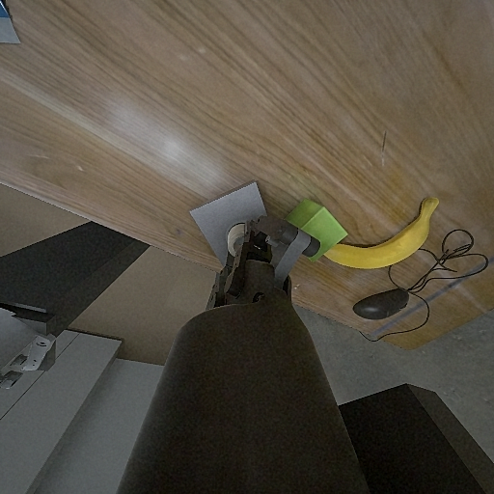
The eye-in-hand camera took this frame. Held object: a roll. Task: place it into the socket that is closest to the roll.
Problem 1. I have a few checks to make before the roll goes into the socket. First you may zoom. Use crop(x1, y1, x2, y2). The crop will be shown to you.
crop(170, 190, 270, 290)
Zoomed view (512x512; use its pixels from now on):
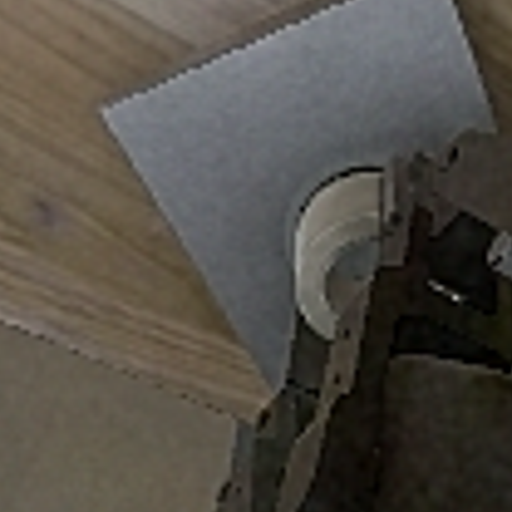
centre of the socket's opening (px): [372, 236]
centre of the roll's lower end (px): [372, 239]
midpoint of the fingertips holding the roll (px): [375, 264]
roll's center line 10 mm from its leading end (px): [374, 259]
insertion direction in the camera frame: [-0.08, -0.49, 0.87]
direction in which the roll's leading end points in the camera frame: [-0.09, -0.56, 0.82]
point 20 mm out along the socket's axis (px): [376, 271]
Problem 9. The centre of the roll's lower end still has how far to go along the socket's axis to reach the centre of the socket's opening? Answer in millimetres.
Unclear at this size: about 0 to 20 mm. A closer look would help.
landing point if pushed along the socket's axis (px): [371, 230]
